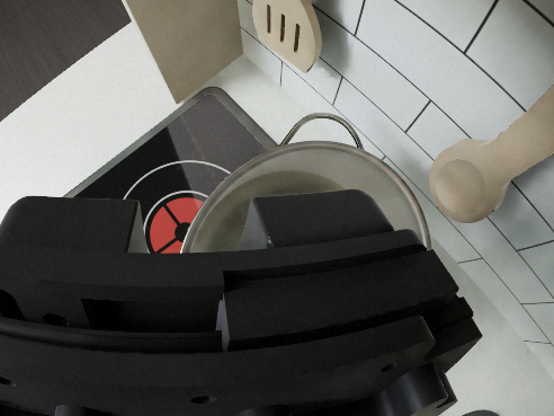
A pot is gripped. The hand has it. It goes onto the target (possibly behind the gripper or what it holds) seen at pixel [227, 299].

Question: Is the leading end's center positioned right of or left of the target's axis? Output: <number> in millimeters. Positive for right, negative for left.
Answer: 36
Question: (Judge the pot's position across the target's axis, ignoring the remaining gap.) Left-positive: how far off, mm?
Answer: -36 mm
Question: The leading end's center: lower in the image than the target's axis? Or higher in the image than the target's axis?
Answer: higher
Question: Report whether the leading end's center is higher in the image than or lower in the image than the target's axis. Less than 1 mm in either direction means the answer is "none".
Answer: higher
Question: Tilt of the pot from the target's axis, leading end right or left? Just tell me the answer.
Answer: left
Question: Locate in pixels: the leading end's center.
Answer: x=284, y=268
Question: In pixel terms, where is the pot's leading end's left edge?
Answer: x=198, y=276
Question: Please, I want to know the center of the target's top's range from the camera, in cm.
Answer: 25.0 cm
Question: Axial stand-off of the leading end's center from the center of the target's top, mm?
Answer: Hard to tell when looking along the axis: about 32 to 58 mm. A look from the side would help.
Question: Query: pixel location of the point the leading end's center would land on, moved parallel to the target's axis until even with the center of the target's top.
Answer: x=281, y=269
